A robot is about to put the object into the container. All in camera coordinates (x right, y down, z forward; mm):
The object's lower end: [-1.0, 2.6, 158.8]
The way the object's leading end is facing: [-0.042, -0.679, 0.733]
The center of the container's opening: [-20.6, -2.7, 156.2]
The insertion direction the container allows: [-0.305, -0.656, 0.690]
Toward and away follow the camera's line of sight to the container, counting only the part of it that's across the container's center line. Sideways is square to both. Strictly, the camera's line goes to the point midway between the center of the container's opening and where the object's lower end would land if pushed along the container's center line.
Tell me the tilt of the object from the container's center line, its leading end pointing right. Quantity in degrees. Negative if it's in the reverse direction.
15
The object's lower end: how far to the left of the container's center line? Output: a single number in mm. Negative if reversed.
-16
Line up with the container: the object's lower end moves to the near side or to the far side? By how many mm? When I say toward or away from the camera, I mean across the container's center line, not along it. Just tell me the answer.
10 mm to the near side
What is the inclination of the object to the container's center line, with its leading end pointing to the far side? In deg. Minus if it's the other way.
4
